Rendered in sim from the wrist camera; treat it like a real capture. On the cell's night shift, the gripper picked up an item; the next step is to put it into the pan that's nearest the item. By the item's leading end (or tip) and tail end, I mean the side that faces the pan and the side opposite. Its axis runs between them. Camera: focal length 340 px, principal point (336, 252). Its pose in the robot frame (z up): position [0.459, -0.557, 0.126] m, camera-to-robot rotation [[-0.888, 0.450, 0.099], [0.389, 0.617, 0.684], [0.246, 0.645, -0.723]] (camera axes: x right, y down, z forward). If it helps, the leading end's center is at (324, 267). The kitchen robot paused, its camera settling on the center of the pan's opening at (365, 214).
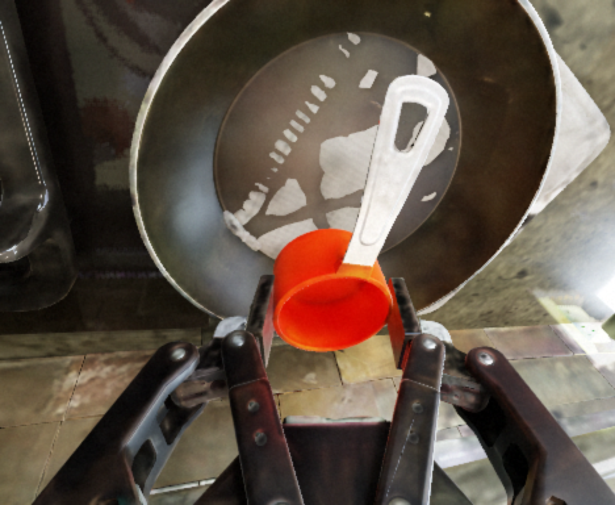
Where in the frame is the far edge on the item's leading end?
(339, 296)
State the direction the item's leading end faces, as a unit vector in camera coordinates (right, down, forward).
[-0.16, -0.66, 0.74]
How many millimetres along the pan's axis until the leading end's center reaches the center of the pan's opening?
7.3 mm
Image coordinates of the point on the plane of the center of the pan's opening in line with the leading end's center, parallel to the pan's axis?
(321, 257)
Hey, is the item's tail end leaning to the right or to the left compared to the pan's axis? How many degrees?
5° left
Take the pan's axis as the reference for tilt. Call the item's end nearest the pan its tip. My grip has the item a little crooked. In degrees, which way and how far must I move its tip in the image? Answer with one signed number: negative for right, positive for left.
5°
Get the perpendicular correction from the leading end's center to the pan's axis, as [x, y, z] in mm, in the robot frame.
[-30.4, -12.6, 0.0]
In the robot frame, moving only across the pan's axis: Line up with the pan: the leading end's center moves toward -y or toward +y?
-y
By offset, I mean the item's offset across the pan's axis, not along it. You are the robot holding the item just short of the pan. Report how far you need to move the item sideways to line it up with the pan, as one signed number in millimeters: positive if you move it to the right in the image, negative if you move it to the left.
+29.1 mm
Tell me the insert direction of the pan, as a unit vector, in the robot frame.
[0.00, 0.00, -1.00]
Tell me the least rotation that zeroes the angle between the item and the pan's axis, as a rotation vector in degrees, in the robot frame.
[-2, -5, 0]
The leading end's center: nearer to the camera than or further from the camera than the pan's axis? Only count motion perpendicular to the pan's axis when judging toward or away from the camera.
Further
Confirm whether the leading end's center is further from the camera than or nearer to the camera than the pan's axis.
Further
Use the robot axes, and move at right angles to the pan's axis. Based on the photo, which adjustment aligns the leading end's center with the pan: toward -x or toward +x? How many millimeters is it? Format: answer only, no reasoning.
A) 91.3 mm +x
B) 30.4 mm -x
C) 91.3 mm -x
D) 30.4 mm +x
B
